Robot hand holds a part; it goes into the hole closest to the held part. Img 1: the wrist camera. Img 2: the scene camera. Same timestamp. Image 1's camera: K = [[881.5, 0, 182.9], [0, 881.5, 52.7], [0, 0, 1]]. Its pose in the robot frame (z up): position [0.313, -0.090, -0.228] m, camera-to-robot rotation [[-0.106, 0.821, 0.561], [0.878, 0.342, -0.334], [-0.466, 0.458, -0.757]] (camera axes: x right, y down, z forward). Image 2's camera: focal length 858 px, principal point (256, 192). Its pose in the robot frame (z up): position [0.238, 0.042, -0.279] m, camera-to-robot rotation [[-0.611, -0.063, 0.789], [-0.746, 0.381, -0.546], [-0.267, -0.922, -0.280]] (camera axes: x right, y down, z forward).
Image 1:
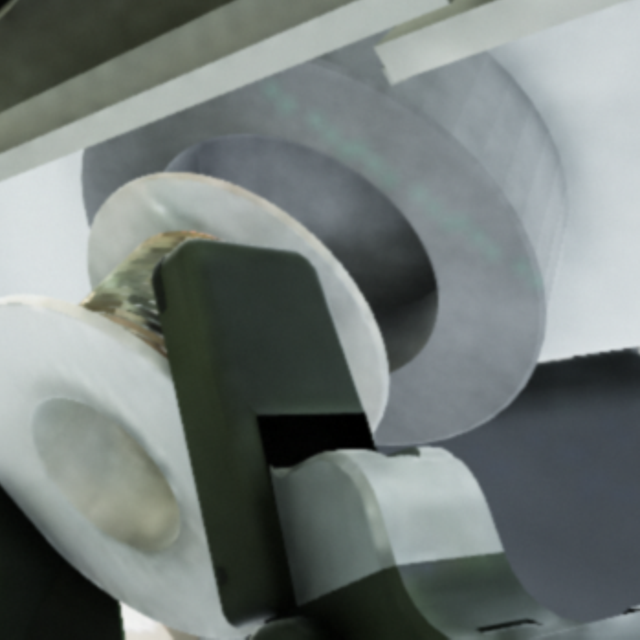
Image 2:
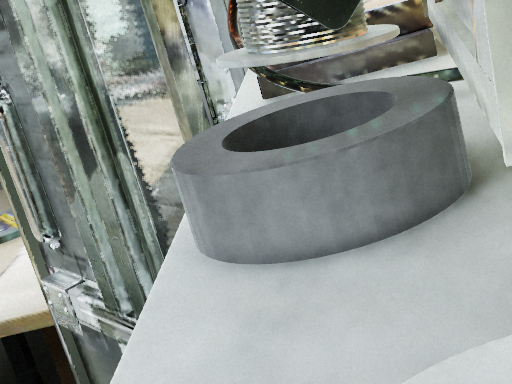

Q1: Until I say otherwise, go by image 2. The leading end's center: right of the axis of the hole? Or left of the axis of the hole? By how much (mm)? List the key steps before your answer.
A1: Leading end at (307, 49), hole at (308, 119)
Gap along the axis ≈ 20.1 mm
Pushed straight in, it lands at (325, 117)
Its miss has a component of 17.3 px right
Scale that way ≈ 3.51 px/mm
Offset = 17.3 / 3.51 = 4.9 mm
So: right, 4.9 mm
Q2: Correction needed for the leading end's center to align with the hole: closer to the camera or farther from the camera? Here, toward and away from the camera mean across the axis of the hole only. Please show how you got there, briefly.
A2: Image 2: leading end at (307, 49), hole at (308, 119)
Image 1: leading end at (227, 319), hole at (284, 264)
Let g be the gap along the axis, d the offset away from image 2's camera, and s the offset to the right in image 2
s ≈ 4.9 mm
In image 2 it looks 19.0 mm out along the axis: 0.98 g + 0.22 d = 19.0
In image 1 it looks -3.0 mm across the axis (right is positive): -0.48 d - 0.88 s = -3.0
Solving: g = 20.0 mm, d = -2.7 mm
So: farther
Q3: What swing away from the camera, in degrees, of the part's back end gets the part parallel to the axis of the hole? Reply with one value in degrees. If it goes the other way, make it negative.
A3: -2
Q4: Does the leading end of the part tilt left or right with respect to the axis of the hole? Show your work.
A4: Leading end at (307, 49)
10 mm back along its center line: (301, 12)
If it were straight, that would be at (298, 13)
The difference has a component of 3.3 px right
At about 3.66 px/mm, that's 3.3 / 3.66 = 0.9 mm
Its back end leans asin(0.9 / 10) = 5° that way, so its leading end points left
So: left
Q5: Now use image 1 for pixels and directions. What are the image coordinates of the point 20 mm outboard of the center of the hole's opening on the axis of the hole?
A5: (235, 347)
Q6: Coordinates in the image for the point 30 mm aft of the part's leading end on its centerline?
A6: (106, 468)
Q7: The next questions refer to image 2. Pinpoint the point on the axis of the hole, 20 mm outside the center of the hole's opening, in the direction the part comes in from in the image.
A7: (290, 52)
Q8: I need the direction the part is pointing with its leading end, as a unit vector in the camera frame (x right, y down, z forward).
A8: [0.18, 0.95, 0.25]
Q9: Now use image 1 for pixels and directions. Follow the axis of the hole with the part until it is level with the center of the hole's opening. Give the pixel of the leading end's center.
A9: (279, 237)
